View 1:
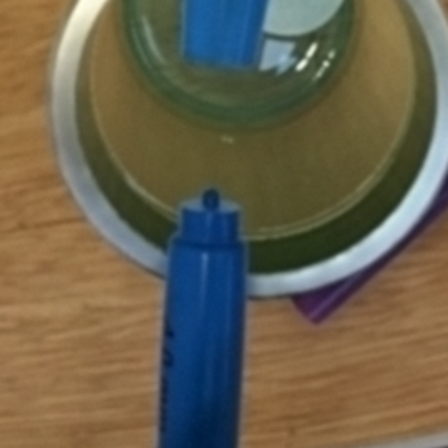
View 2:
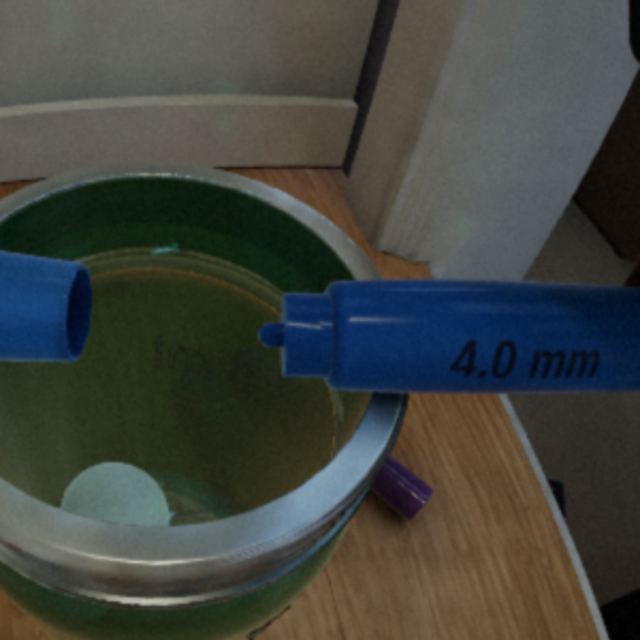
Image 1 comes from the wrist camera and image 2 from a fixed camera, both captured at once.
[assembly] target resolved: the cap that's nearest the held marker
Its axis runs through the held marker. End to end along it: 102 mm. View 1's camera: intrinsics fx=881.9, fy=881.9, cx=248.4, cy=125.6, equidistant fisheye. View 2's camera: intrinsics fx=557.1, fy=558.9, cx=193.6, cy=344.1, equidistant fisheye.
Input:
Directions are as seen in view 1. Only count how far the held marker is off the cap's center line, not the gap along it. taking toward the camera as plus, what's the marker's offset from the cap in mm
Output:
-3 mm
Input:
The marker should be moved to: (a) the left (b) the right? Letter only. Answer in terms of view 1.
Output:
a
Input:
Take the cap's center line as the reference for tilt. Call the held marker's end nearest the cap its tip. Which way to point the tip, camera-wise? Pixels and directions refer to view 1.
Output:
Toward the camera.
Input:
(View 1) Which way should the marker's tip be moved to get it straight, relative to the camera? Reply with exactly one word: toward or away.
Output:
toward
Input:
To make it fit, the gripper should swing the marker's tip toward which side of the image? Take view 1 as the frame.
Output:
Right
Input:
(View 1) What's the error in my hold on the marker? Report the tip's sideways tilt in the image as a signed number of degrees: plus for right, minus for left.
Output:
-3°
